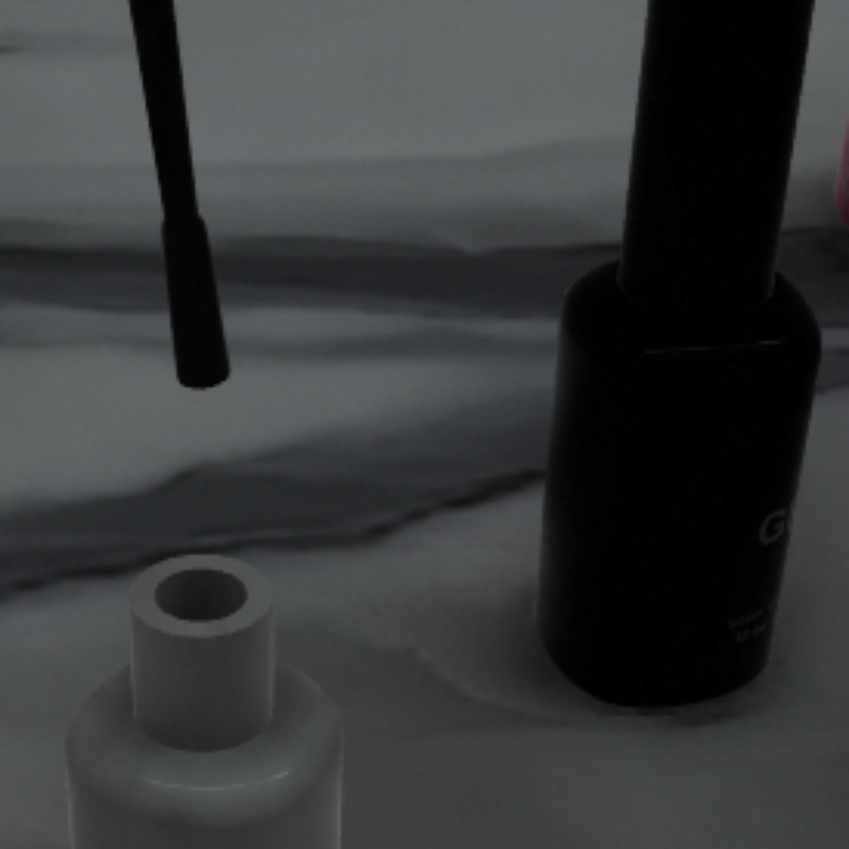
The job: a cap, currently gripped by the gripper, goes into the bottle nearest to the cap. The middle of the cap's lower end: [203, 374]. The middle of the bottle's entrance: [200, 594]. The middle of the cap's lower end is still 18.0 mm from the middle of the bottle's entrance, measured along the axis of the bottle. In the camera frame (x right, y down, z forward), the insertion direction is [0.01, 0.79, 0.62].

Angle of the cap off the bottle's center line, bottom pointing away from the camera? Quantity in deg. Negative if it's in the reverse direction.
+4

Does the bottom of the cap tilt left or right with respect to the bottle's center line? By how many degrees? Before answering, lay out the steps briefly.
Bottom at [203, 374]
20 mm back along its center line: [167, 120]
If it were straight, that would be at [198, 109]
The difference has a component of 30.5 px left
At about 14.97 px/mm, that's 30.5 / 14.97 = 2.0 mm
Its tail end leans asin(2.0 / 20) = 6° that way, so its bottom points right
Answer: Right, 6 degrees

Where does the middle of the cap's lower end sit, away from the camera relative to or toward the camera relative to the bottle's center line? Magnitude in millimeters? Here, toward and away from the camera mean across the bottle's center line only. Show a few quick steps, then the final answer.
Bottom at [203, 374], bottle at [200, 594]
Gap along the axis ≈ 18.0 mm
Pushed straight in, it lands at [208, 580]
Its miss has a component of 14.5 px away from the camera
Scale that way ≈ 7.35 px/mm
Offset = 14.5 / 7.35 = 2.0 mm
Answer: Away, 2.0 mm

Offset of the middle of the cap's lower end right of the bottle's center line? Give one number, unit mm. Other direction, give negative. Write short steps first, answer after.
Bottom at [203, 374], bottle at [200, 594]
Gap along the axis ≈ 18.0 mm
Pushed straight in, it lands at [208, 580]
Its miss has a component of 7.6 px right
Scale that way ≈ 12.98 px/mm
Offset = 7.6 / 12.98 = 0.6 mm
Answer: +0.6

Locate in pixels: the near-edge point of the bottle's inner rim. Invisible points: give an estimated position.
[201, 621]

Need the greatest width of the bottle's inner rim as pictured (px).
94 px

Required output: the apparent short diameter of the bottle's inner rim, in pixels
53 px

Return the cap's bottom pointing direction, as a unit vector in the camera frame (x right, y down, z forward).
[0.11, 0.74, 0.67]

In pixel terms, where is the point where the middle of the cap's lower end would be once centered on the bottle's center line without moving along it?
[195, 387]
